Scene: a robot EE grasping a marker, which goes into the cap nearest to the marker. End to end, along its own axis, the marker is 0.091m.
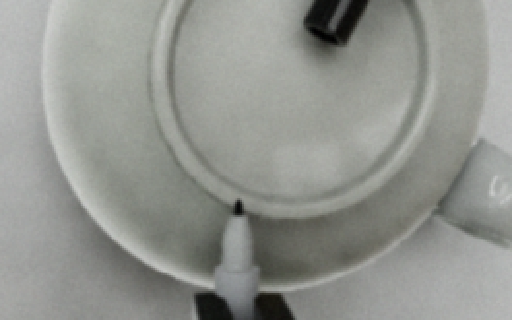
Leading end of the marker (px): [239, 197]
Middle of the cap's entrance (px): [323, 35]
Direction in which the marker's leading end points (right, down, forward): [0.00, -0.96, -0.29]
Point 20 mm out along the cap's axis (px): [276, 125]
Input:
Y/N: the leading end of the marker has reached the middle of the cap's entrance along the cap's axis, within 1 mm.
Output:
No
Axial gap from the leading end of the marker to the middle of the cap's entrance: 36.7 mm
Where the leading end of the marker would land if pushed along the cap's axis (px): [321, 39]
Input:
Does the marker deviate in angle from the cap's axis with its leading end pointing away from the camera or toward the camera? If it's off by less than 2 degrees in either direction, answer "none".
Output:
Toward
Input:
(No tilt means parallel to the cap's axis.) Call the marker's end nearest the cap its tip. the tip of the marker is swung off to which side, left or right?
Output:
left
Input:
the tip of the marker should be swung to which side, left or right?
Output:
right
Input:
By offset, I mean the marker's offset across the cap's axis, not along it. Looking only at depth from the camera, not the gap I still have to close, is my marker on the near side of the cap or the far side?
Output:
It's on the far side.
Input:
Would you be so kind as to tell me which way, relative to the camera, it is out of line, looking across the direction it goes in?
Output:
Away from the camera
